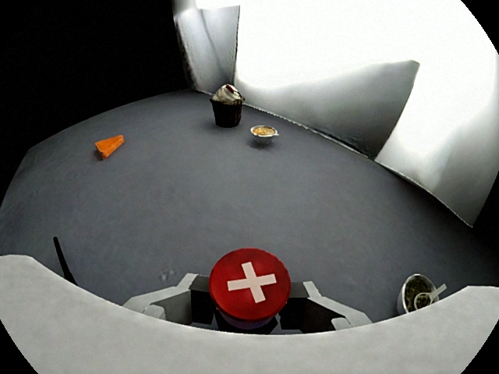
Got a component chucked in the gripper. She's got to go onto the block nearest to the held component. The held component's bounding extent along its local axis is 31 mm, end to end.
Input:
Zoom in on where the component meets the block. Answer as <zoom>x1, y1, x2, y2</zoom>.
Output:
<zoom>170, 230, 310, 370</zoom>
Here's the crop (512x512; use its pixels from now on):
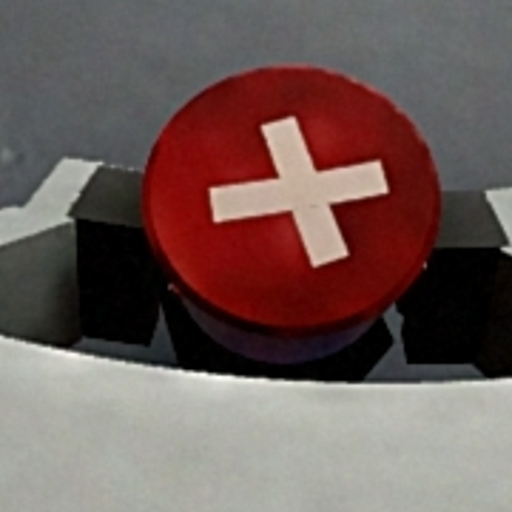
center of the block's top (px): (276, 323)
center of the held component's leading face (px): (284, 259)
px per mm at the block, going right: 7.4
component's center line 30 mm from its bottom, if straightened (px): (292, 180)
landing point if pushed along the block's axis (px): (284, 263)
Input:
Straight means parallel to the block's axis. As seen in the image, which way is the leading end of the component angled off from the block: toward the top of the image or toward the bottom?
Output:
top
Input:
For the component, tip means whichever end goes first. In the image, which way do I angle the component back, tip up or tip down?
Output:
Tip down
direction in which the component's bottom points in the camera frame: [-0.03, 0.73, 0.68]
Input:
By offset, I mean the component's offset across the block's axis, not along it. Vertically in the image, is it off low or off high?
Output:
High
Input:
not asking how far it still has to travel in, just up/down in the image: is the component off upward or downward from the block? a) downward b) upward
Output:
b
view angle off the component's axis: 13.8 degrees
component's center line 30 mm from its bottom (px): (292, 192)
